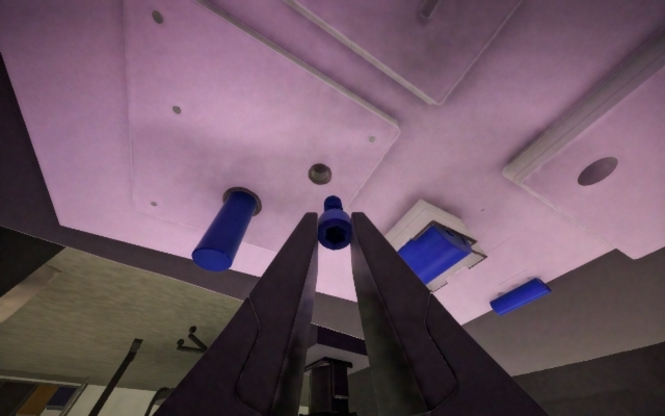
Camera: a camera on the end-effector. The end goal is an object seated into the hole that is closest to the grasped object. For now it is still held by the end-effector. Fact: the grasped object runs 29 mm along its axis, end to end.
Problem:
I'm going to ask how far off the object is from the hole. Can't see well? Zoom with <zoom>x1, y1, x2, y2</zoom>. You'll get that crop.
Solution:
<zoom>240, 130, 390, 280</zoom>
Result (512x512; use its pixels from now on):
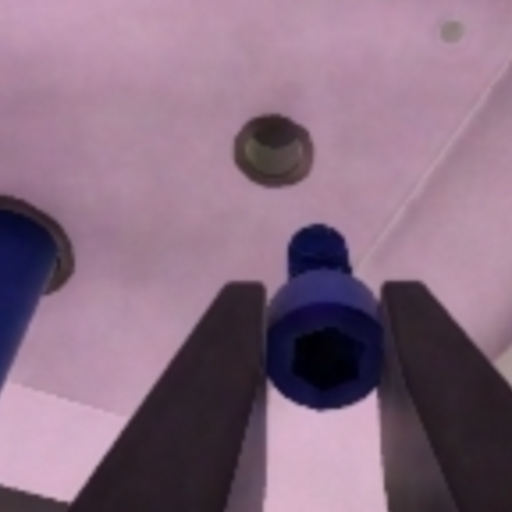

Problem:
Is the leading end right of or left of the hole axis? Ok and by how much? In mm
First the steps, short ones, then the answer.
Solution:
Leading end at (317, 250), hole at (273, 153)
Gap along the axis ≈ 20.4 mm
Pushed straight in, it lands at (313, 174)
Its miss has a component of 39.5 px right
Scale that way ≈ 6.33 px/mm
Offset = 39.5 / 6.33 = 6.2 mm
Answer: 6.2 mm right

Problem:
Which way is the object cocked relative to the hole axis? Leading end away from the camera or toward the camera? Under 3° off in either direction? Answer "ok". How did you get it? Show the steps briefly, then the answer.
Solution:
If it were straight, the object would be seen about 37° from end-on
It's seen about 23° from end-on
Its back end leans 37 - 23 = 14° toward the camera, so its leading end points away from the camera
Answer: away

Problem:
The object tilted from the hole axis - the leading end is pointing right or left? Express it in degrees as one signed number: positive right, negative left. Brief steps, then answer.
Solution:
Leading end at (317, 250)
20 mm back along its center line: (320, 319)
If it were straight, that would be at (322, 354)
The difference has a component of 2.3 px left
At about 8.87 px/mm, that's 2.3 / 8.87 = 0.3 mm
Its back end leans asin(0.3 / 20) = 1° that way, so its leading end points right
Answer: 1

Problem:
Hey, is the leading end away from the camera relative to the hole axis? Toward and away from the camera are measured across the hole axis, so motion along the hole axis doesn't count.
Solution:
yes
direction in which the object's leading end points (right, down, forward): [-0.02, -0.41, 0.91]
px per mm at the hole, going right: 6.4
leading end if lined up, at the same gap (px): (271, 227)
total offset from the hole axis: 7.3 mm
